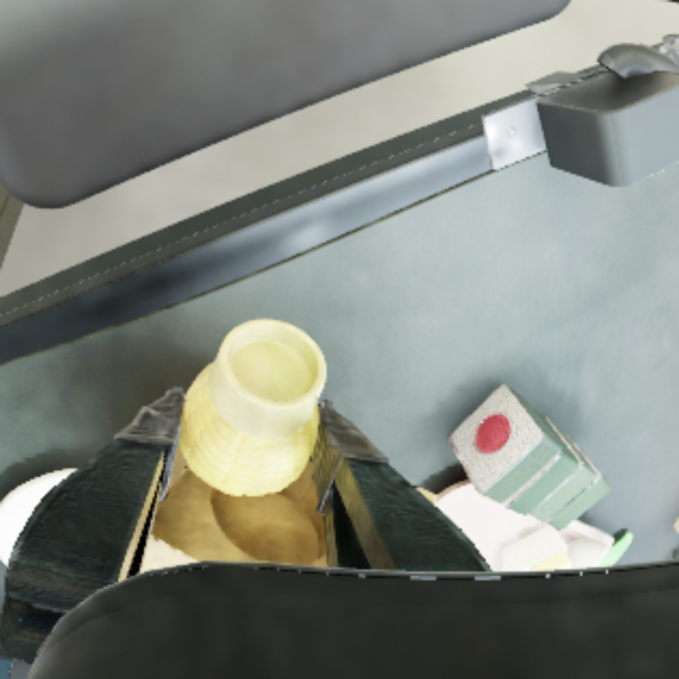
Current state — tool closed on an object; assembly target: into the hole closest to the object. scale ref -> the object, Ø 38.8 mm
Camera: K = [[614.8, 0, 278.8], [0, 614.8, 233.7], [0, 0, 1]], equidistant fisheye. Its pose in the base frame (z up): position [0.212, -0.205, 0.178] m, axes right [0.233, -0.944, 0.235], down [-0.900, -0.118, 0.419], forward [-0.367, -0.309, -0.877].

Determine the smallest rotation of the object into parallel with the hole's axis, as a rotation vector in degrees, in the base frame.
[1, 8, -4]

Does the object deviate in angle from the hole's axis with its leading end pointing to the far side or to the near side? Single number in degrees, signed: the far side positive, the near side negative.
9

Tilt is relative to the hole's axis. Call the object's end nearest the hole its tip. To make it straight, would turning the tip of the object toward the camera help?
Yes

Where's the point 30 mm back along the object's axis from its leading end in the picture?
(265, 381)

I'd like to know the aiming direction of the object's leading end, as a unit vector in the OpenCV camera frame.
[-0.23, 0.72, 0.66]

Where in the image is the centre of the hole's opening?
(279, 504)

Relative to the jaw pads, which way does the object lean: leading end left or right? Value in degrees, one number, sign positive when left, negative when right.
3

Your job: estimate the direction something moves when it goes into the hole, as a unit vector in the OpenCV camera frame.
[-0.28, 0.80, 0.54]

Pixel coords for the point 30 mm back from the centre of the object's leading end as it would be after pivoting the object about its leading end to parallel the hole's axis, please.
(271, 368)

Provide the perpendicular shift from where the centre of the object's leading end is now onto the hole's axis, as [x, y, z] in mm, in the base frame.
[-3.3, -11.0, 15.9]

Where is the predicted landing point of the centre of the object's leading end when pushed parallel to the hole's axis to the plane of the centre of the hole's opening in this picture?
(234, 458)

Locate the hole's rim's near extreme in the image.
(254, 559)

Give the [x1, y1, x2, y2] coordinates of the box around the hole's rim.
[210, 449, 345, 566]

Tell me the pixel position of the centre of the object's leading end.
(243, 437)

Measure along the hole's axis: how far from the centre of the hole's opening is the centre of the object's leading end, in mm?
11.0 mm

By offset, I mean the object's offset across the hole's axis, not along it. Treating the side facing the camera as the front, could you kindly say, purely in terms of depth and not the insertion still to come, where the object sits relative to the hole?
Behind it

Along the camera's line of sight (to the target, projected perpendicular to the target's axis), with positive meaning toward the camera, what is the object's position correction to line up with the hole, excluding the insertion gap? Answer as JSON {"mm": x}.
{"mm": 8.3}

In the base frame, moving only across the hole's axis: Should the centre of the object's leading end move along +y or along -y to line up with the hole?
-y
